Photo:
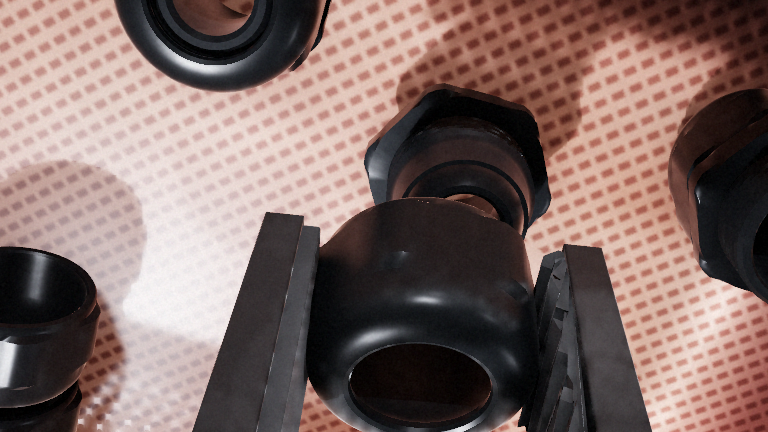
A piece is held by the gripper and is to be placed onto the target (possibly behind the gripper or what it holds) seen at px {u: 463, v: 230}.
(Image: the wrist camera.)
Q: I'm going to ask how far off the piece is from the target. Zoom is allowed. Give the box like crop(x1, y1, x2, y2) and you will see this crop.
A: crop(290, 70, 620, 400)
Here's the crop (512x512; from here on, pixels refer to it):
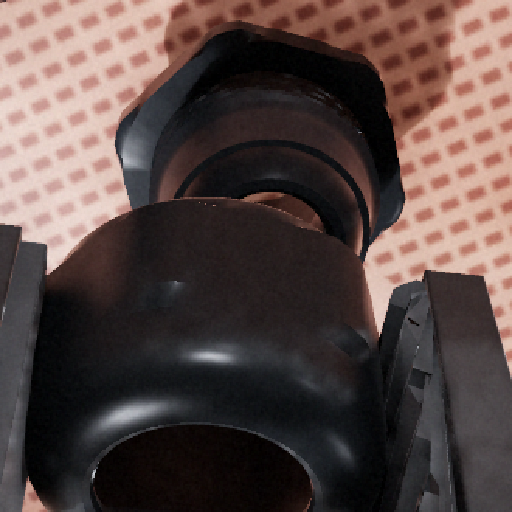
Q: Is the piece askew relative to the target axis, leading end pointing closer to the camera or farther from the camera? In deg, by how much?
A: closer, 16.1°
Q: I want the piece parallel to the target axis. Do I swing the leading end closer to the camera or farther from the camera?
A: farther
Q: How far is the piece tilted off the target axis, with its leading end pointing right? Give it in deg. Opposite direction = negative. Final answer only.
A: 3.1
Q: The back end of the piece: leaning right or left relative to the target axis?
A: left
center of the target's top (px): (269, 249)
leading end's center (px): (209, 317)
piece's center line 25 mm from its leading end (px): (202, 488)
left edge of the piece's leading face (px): (49, 320)
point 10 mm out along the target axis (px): (273, 284)
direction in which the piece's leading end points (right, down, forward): [0.06, -0.66, 0.75]
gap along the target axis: 18.4 mm
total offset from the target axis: 7.9 mm
